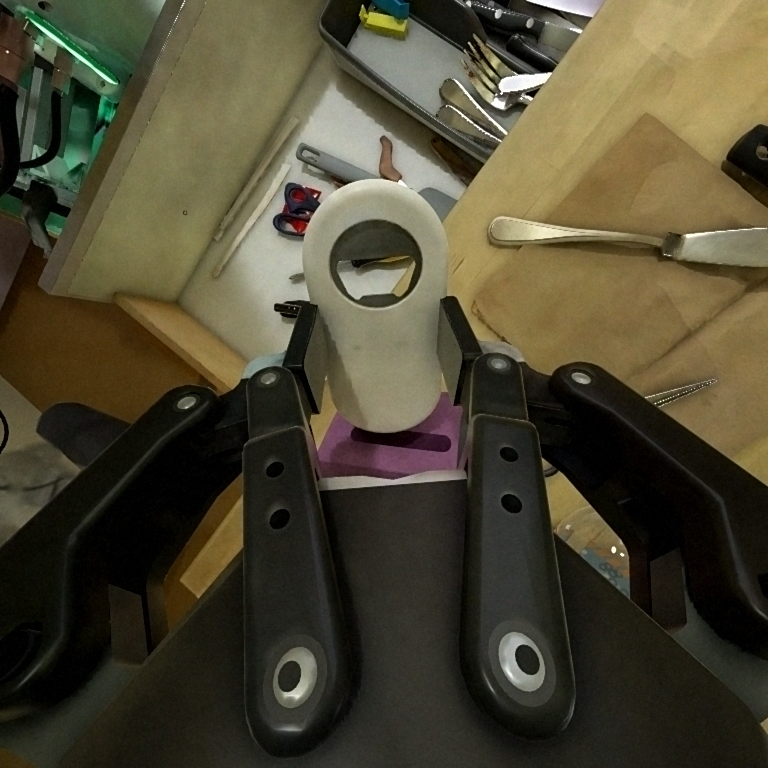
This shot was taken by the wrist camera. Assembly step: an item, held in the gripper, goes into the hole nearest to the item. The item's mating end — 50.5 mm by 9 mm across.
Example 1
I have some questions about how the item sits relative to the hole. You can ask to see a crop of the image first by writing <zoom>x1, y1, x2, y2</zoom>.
<zoom>170, 110, 540, 480</zoom>
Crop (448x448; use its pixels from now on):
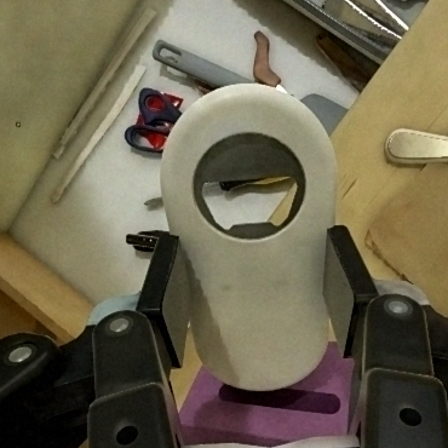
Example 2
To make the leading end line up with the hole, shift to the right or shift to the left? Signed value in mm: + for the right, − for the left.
5
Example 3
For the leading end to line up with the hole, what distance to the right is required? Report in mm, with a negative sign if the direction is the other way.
5
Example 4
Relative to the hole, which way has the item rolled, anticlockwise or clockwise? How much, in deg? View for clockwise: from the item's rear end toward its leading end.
anticlockwise, 14 degrees
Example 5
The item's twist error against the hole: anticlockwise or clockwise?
The twist error is anticlockwise.
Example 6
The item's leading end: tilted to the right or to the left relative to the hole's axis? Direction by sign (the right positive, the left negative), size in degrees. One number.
-1
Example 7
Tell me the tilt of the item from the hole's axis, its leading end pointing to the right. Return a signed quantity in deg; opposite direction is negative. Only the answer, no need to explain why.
-1
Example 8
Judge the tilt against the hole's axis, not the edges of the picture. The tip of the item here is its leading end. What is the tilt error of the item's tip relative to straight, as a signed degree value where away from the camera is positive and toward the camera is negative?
-2°
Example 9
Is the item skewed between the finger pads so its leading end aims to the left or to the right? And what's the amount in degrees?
right, 1 degree
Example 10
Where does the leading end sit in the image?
(264, 387)
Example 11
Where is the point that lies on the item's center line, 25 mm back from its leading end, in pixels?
(261, 340)
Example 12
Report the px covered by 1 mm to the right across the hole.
2.3
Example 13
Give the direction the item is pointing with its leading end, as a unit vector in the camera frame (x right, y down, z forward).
[0.07, 0.80, 0.59]
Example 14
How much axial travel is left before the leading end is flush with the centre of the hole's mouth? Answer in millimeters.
7 mm
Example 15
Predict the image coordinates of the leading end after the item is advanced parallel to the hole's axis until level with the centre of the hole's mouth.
(265, 398)
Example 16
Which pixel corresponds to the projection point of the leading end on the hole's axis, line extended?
(276, 386)
